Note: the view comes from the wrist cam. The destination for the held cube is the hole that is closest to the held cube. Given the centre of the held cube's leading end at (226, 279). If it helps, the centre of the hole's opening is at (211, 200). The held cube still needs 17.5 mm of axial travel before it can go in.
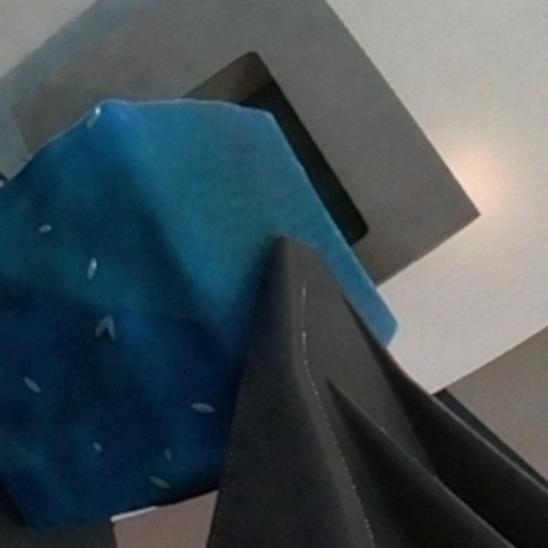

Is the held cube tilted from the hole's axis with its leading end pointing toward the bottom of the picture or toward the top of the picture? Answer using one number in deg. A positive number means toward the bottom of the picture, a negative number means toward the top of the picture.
-12
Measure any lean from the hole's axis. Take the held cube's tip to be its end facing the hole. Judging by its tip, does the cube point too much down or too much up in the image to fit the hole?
up
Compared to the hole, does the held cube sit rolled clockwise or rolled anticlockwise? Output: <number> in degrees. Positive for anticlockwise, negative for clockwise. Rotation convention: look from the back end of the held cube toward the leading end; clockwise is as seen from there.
-3
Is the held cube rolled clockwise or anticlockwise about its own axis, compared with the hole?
clockwise
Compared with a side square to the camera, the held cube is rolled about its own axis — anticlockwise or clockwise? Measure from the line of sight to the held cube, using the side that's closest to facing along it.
anticlockwise
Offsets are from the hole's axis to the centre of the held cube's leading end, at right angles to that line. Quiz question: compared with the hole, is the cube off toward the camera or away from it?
Toward it
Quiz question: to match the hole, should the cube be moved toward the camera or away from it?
Away from it
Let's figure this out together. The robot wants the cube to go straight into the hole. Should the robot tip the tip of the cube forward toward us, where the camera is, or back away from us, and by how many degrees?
Back away from us, 7 degrees.
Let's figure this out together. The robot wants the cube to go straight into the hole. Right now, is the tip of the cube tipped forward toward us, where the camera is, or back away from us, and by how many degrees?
Forward toward us, 7 degrees.
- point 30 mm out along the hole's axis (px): (166, 186)
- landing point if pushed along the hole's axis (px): (247, 278)
